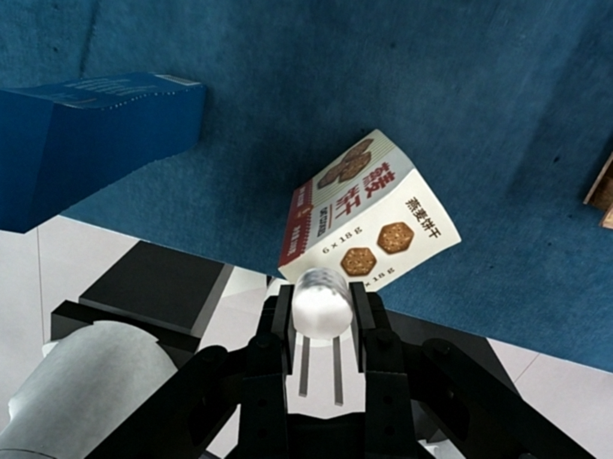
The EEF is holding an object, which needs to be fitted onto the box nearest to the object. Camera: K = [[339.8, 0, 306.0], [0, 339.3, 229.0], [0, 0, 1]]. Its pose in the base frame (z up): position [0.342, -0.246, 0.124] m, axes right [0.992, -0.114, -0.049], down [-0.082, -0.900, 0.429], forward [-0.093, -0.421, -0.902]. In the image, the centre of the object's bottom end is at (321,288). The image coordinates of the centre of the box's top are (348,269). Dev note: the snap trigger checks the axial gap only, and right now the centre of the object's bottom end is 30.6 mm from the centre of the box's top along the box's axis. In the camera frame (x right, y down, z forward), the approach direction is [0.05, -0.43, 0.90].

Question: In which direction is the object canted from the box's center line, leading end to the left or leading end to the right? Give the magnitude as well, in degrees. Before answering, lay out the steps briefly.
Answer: Leading end at (321,288)
20 mm back along its center line: (320,314)
If it were straight, that would be at (321,314)
The difference has a component of 0.7 px to the left
At about 2.27 px/mm, that's 0.7 / 2.27 = 0.3 mm
Its tail end leans asin(0.3 / 20) = 1° that way, so its leading end points to the right
Final answer: right, 1°

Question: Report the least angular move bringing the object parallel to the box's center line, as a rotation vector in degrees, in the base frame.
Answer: [0, 1, 0]

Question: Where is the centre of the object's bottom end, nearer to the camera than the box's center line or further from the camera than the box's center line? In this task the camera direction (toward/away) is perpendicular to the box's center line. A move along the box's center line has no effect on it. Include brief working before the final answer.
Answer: Leading end at (321,288), box at (348,269)
Gap along the axis ≈ 30.6 mm
Pushed straight on, it lands at (322,257)
Its miss has a component of 13.2 px nearer to the camera
Scale that way ≈ 1.49 px/mm
Offset = 13.2 / 1.49 = 8.9 mm
Final answer: nearer

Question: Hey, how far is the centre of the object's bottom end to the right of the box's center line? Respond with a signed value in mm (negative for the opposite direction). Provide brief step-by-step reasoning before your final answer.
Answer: Leading end at (321,288), box at (348,269)
Gap along the axis ≈ 30.6 mm
Pushed straight on, it lands at (322,257)
Its miss has a component of 26.2 px to the left
Scale that way ≈ 1.74 px/mm
Offset = 26.2 / 1.74 = 15.1 mm
Final answer: -15.1

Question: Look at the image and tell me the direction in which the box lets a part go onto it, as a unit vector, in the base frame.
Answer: [0.00, 0.00, -1.00]

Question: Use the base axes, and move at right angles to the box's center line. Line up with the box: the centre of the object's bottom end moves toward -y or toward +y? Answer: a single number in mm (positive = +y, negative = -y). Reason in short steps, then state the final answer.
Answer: Move to the right ≈ 15.1 mm, along [1.00, -0.03, 0.00]
Move further from the camera ≈ 8.9 mm, along [-0.03, -1.00, 0.00]
y: 15.1 × -0.03 + 8.9 × -1.0 = -9.4 mm
Final answer: -9.4

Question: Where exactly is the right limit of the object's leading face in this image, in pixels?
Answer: (347,287)

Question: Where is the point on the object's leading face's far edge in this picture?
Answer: (323,308)

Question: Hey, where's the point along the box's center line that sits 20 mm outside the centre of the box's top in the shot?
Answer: (351,289)

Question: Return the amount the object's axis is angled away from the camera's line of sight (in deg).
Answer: 35°

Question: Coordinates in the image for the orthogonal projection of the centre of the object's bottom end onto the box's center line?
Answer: (352,301)
